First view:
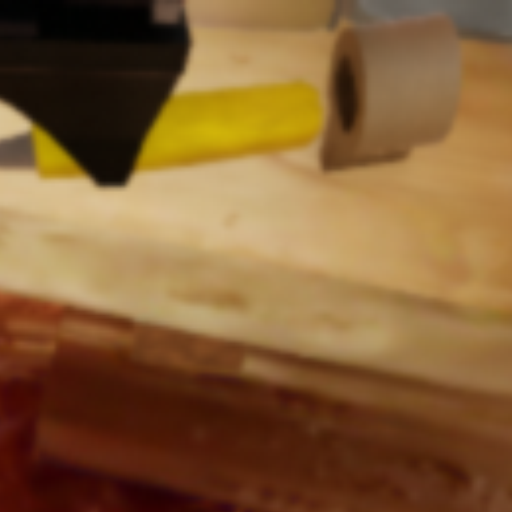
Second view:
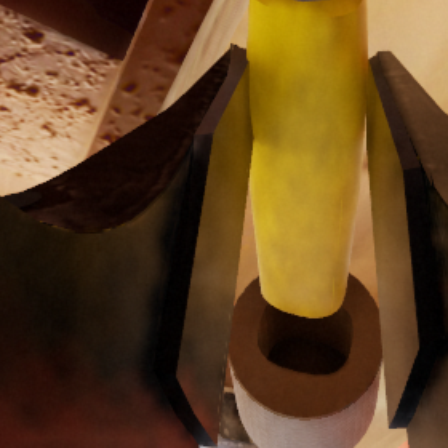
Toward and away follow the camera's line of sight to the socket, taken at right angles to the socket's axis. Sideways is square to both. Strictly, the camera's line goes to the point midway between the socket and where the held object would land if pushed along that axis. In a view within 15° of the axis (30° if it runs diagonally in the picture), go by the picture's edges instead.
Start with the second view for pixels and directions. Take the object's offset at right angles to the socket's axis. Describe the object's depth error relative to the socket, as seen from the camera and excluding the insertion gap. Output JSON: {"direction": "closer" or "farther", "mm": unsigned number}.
{"direction": "farther", "mm": 6.3}
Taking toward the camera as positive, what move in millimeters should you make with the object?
6.3 mm
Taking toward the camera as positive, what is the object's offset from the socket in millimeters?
-6.3 mm
